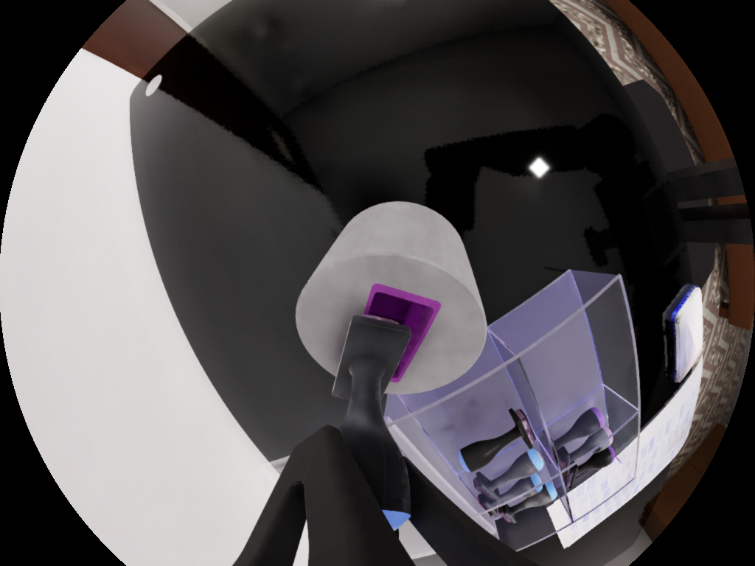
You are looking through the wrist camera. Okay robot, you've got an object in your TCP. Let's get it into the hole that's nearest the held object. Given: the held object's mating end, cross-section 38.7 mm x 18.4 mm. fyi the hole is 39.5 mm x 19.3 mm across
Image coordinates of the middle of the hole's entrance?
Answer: (388, 342)
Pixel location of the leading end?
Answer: (368, 352)
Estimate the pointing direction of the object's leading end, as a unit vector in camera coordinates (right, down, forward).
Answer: [0.01, -0.49, 0.87]
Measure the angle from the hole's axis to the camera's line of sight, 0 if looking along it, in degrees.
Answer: 46°
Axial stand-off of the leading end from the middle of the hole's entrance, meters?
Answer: 0.003 m
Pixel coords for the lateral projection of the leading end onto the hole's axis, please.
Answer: (387, 347)
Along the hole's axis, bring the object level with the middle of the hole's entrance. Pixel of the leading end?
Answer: (369, 347)
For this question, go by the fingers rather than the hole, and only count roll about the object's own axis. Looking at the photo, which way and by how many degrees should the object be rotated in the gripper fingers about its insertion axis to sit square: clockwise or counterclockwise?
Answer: clockwise, 30°
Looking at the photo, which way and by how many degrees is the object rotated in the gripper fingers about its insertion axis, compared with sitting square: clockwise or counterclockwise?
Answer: counterclockwise, 30°
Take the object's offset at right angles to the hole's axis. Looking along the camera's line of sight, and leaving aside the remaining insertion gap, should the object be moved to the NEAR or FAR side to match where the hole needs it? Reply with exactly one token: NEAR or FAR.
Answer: NEAR
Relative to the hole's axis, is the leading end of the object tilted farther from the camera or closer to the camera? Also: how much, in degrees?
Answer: Farther, 5°
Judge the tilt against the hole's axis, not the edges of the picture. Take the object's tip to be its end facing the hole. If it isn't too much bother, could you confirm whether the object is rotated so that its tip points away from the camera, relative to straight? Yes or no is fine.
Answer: Yes
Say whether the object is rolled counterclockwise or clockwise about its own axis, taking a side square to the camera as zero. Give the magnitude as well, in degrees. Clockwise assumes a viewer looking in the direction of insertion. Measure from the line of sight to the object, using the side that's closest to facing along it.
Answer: Clockwise, 12°
